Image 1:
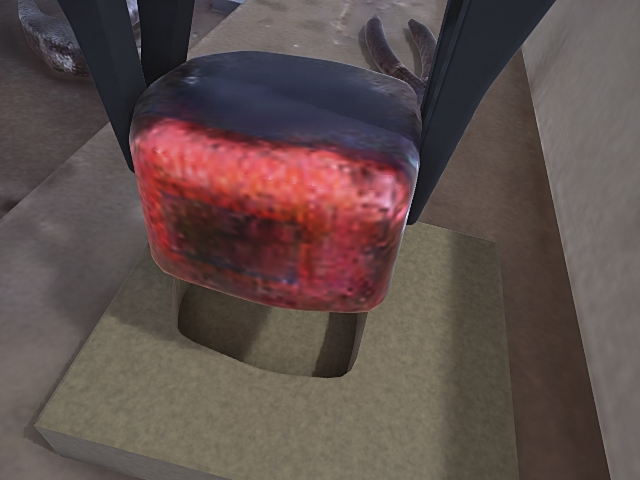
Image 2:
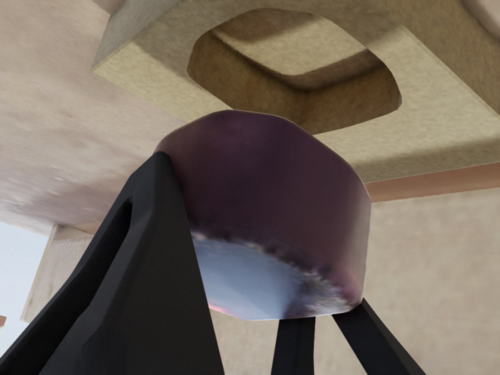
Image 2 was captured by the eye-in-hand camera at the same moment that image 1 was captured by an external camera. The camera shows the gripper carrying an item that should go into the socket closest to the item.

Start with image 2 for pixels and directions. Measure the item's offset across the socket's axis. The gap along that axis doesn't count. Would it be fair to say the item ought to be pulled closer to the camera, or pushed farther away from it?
pulled
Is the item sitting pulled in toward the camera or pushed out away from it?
Pushed out away from the camera, 4.4 mm.
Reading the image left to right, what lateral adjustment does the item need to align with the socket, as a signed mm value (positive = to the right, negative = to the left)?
+3.4 mm
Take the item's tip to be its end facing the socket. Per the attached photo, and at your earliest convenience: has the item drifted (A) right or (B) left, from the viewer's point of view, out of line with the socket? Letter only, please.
B
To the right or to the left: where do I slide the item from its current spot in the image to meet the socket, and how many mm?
To the right, 3.4 mm
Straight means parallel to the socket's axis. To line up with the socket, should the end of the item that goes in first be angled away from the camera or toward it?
toward
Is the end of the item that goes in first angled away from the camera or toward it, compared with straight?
away
